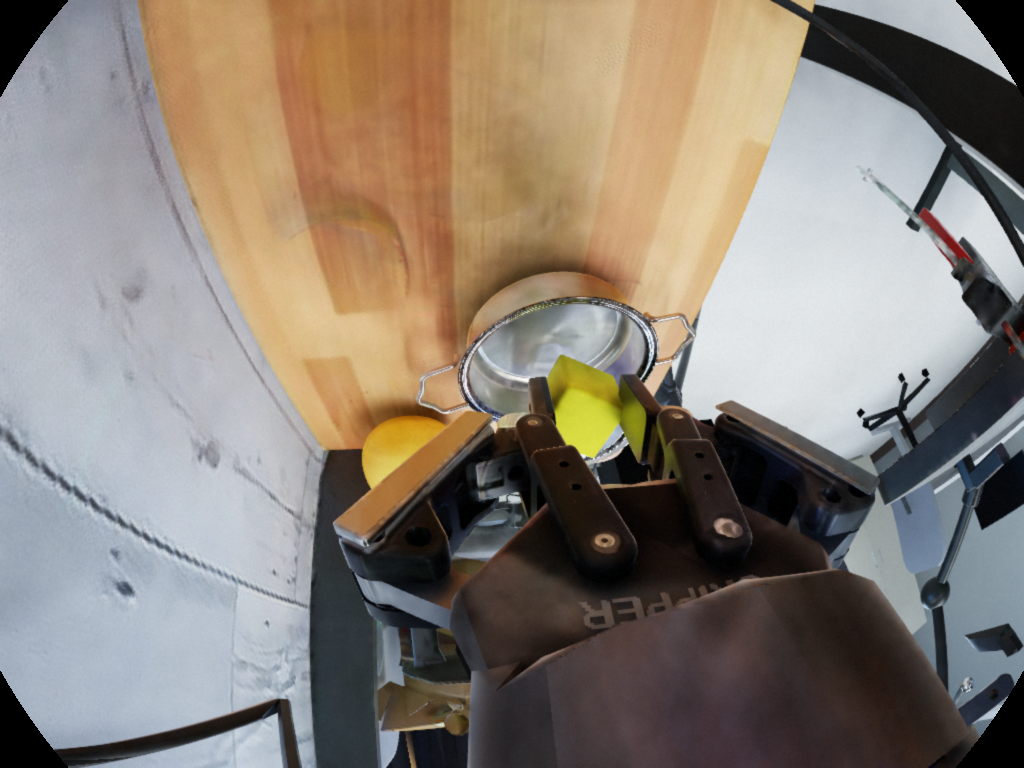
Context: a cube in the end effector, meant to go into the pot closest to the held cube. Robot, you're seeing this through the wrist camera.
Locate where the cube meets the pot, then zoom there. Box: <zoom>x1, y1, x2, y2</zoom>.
<zoom>370, 90, 800, 520</zoom>
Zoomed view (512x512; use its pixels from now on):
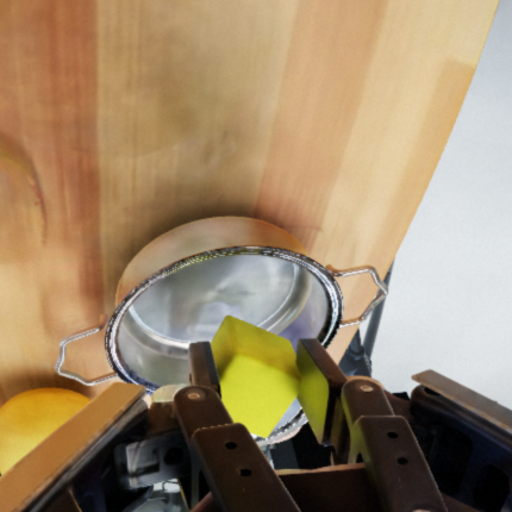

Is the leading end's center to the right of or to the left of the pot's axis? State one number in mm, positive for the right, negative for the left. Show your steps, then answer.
Leading end at (242, 355), pot at (227, 339)
Gap along the axis ≈ 10.0 mm
Pushed straight in, it lands at (236, 336)
Its miss has a component of 9.6 px to the right
Scale that way ≈ 2.43 px/mm
Offset = 9.6 / 2.43 = 4.0 mm
Answer: 4.0

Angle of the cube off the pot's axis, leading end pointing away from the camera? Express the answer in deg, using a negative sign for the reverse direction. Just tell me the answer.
24
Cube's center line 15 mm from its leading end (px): (247, 376)
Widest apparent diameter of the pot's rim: 234 px
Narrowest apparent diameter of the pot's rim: 143 px
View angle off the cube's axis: 32°
